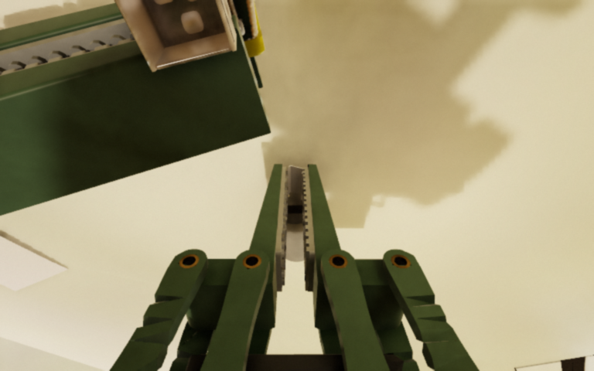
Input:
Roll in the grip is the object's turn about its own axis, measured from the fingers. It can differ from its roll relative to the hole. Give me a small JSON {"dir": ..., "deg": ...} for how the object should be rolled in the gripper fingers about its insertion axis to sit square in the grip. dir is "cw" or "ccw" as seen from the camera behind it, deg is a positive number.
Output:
{"dir": "ccw", "deg": 23.2}
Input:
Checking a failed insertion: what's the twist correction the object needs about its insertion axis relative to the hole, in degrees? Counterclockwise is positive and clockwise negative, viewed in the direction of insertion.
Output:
22.9°
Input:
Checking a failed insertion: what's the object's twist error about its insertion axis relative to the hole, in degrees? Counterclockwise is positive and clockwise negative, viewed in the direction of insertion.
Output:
-22.9°
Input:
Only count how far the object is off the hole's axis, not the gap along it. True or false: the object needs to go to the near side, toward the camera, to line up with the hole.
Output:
True
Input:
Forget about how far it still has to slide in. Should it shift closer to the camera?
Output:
Yes
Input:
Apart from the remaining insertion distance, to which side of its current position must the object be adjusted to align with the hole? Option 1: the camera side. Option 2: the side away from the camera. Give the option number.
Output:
1
